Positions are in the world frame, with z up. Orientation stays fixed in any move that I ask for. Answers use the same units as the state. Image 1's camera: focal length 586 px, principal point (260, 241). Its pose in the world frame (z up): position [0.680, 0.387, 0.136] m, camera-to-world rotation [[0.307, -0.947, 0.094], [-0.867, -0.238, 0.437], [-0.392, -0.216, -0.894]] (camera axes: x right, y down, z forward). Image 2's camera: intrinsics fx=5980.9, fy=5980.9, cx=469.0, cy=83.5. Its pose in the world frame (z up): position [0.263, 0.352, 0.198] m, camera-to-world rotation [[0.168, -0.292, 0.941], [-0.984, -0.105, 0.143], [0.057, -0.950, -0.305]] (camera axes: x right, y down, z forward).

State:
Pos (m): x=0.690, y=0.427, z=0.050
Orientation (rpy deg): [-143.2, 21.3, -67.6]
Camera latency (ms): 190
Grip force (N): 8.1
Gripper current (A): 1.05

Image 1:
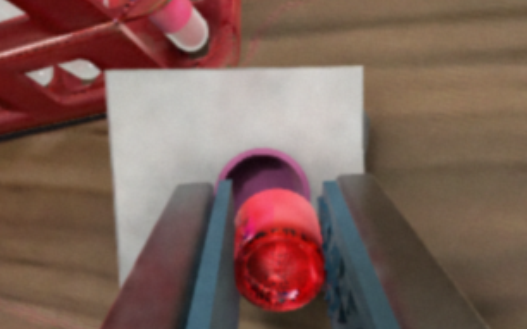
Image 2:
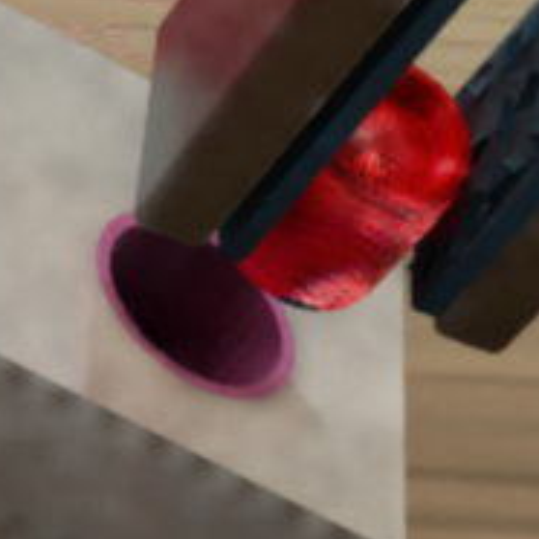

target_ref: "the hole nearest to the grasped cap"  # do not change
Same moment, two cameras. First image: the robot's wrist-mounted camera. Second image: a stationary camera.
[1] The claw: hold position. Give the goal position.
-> x=0.690, y=0.427, z=0.050
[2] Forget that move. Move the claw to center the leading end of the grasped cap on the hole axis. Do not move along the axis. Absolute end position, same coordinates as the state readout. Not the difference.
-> x=0.694, y=0.428, z=0.052
